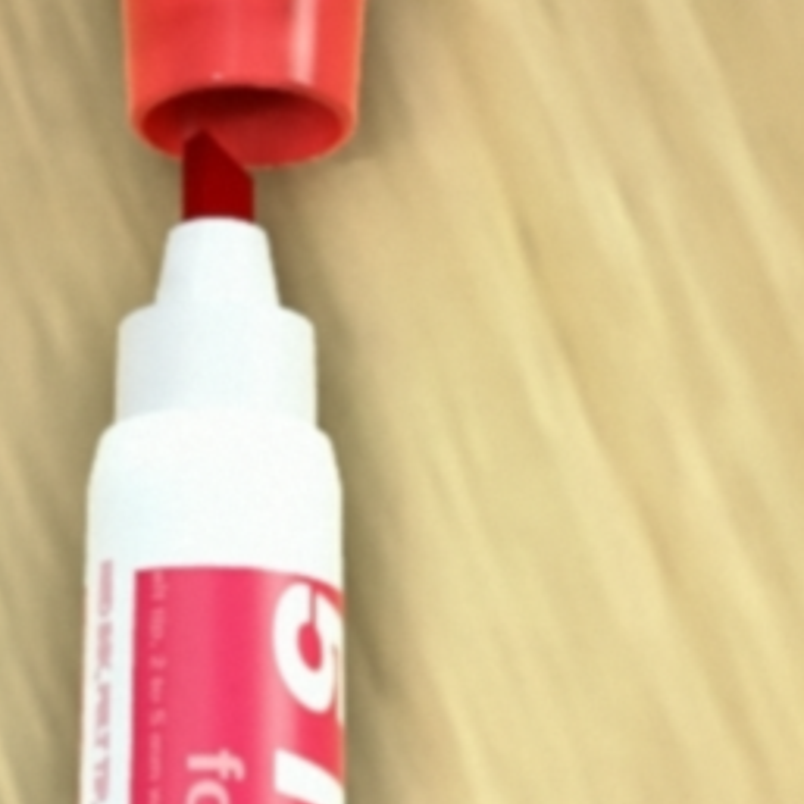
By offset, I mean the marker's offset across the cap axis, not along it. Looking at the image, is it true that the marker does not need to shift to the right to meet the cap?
No
